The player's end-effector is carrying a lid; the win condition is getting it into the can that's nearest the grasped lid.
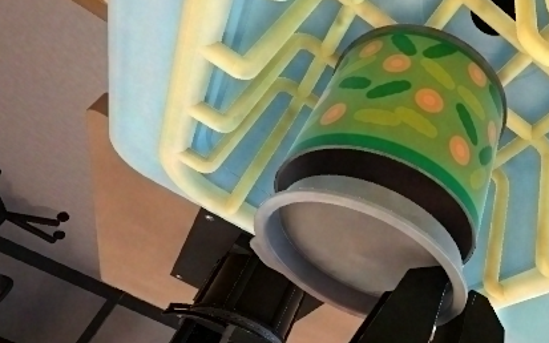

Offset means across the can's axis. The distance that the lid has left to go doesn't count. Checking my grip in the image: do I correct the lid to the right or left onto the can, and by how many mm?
Left, 1.2 mm
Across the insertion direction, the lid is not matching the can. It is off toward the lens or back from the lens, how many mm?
Back from the lens, 3.9 mm.
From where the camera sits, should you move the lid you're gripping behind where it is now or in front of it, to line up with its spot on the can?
In front
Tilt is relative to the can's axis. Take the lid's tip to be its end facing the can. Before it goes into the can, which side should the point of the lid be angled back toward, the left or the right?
It should be angled back toward the left.
